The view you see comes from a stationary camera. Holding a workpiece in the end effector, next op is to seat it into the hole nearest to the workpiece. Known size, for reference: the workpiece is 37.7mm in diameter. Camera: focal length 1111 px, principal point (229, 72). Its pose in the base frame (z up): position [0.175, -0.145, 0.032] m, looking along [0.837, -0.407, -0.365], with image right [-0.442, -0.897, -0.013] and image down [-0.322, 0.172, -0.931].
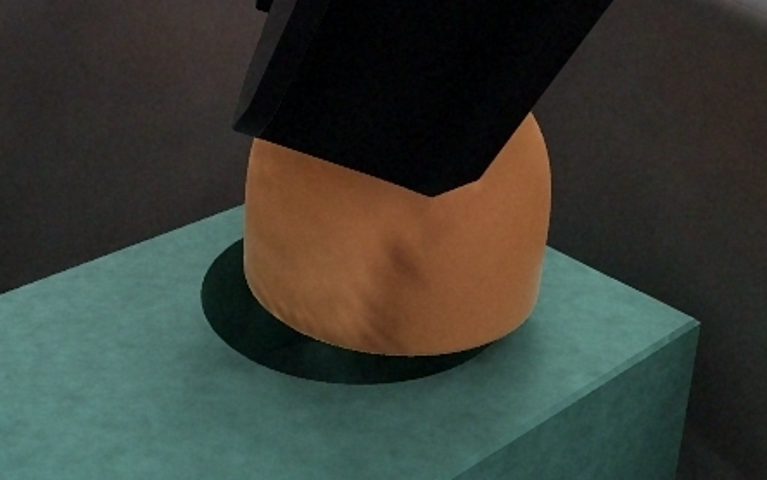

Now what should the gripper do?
Tilt the workpiece's upper end 3° left, pivoting on its lower end. Shift the workpiece 4 mm left and 3 mm to the far side. Then guide it straight in.
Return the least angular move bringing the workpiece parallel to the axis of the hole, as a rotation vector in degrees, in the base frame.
[-2, 1, 0]
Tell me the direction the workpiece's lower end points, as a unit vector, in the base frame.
[0.02, 0.04, -1.00]
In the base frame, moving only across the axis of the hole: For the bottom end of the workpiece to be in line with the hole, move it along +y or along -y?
+y
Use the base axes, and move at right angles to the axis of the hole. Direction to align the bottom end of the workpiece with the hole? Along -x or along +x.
+x
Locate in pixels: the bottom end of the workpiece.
(386, 271)
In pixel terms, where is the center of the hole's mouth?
(351, 289)
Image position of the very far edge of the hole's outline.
(356, 215)
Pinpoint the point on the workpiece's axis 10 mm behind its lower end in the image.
(393, 202)
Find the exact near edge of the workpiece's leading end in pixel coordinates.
(385, 359)
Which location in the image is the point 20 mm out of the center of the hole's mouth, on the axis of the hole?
(355, 153)
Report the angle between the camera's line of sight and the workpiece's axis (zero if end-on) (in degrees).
59
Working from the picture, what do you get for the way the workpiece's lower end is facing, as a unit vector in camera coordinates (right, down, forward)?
[-0.03, 0.93, 0.37]
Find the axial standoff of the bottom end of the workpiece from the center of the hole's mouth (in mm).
5
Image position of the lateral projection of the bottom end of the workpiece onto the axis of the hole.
(352, 258)
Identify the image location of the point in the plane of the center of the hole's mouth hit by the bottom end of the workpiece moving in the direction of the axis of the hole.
(385, 303)
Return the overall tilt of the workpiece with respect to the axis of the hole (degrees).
3
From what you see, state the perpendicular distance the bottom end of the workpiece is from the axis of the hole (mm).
5
